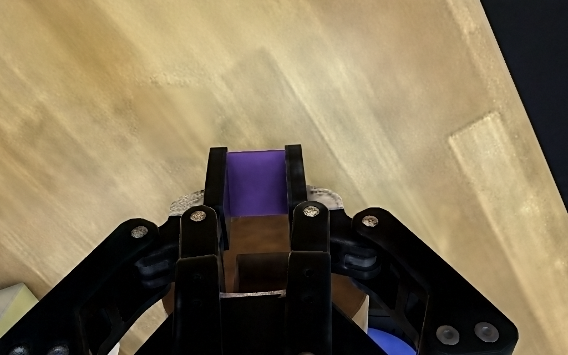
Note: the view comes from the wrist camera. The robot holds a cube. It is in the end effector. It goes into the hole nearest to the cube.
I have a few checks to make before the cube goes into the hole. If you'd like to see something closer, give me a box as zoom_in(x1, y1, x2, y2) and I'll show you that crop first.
zoom_in(130, 70, 370, 310)
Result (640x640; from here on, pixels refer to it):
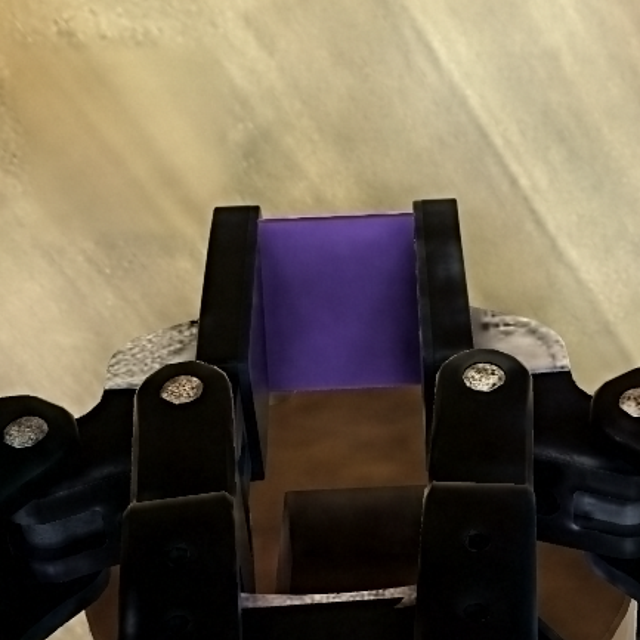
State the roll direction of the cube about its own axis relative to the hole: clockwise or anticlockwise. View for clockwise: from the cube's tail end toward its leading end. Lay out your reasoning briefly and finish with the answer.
Across its leading end, its midline runs from [265, 381] to [428, 373]
Matched to the hole, that would run from [265, 381] to [428, 374]
So it's rolled about 2° anticlockwise
Final answer: Anticlockwise
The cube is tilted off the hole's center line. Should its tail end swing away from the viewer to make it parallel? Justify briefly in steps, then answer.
If it were straight, the cube would be seen about 57° from end-on
It's seen about 82° from end-on
Its tail end leans 82 - 57 = 25° away from the viewer, so its leading end points toward the viewer
Final answer: No
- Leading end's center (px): [347, 377]
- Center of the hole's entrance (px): [361, 537]
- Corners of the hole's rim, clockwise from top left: [285, 491], [439, 483], [446, 589], [274, 597]
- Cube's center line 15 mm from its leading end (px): [342, 282]
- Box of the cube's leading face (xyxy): [259, 363, 432, 393]
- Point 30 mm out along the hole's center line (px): [349, 388]
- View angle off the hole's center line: 51°
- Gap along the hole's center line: 32.1 mm
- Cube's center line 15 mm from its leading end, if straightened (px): [340, 294]
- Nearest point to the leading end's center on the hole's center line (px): [348, 377]
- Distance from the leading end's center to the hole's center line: 0.3 mm
